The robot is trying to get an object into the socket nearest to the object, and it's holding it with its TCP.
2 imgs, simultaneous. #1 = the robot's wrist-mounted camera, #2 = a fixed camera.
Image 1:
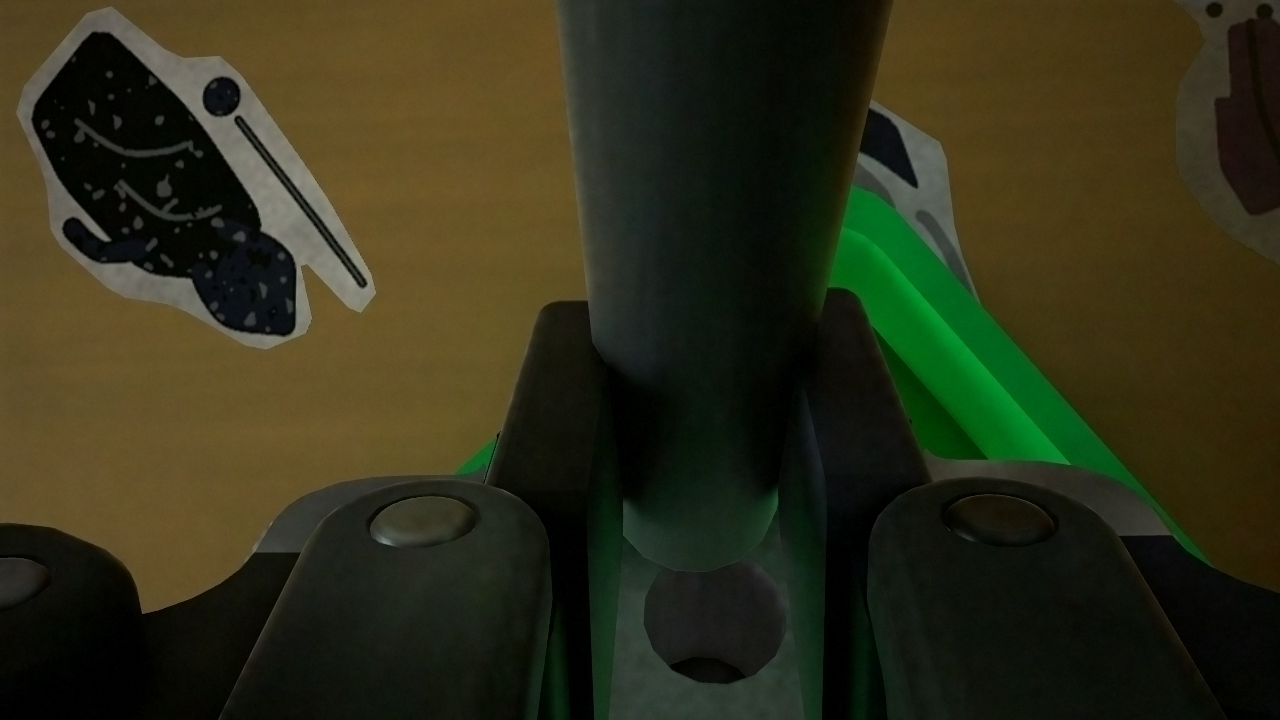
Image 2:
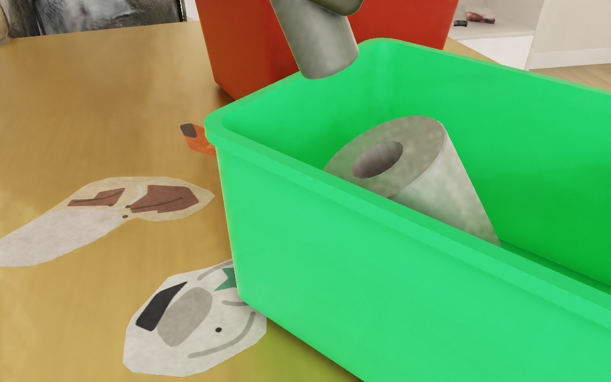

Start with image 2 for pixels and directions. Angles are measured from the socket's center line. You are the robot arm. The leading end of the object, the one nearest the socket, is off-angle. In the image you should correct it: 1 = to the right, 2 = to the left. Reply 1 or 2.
1
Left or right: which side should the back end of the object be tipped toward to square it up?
Left
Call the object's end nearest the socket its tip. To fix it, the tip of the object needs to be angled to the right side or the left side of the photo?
It needs to be angled to the right side.
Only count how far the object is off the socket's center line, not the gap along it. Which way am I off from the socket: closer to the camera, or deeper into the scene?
Closer to the camera.
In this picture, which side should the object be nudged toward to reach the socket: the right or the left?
It should be nudged toward the left.
